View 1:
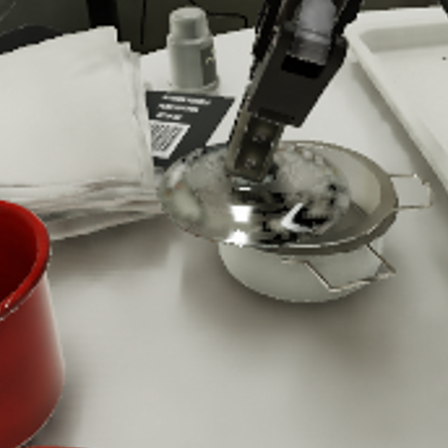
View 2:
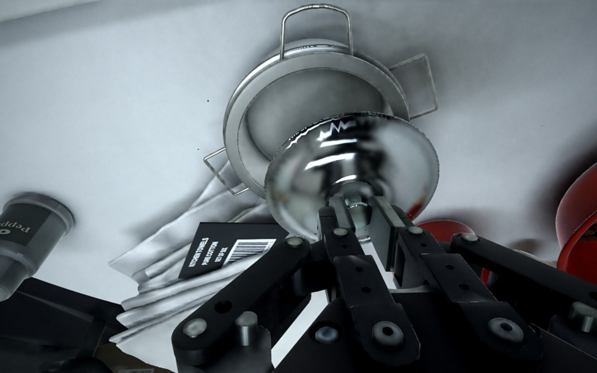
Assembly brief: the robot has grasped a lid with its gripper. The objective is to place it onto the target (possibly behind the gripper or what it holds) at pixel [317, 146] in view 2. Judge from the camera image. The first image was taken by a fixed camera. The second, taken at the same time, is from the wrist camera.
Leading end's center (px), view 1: (251,187)
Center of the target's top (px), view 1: (296,185)
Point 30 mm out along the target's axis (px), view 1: (295,136)
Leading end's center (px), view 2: (350,189)
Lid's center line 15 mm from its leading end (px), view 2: (355,208)
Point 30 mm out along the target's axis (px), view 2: (323,182)
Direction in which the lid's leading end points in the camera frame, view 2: [-0.04, -0.64, 0.77]
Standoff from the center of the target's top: 10.6 mm
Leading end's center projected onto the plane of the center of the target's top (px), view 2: (347,177)
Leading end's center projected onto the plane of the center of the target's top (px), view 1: (252,204)
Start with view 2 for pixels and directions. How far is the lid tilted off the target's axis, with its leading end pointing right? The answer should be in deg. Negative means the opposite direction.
0
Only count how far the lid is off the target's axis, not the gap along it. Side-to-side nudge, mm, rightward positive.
-12.8 mm
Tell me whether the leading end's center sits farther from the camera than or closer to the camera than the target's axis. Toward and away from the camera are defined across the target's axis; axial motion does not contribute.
Farther
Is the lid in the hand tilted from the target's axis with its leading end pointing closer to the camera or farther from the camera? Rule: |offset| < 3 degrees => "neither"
neither
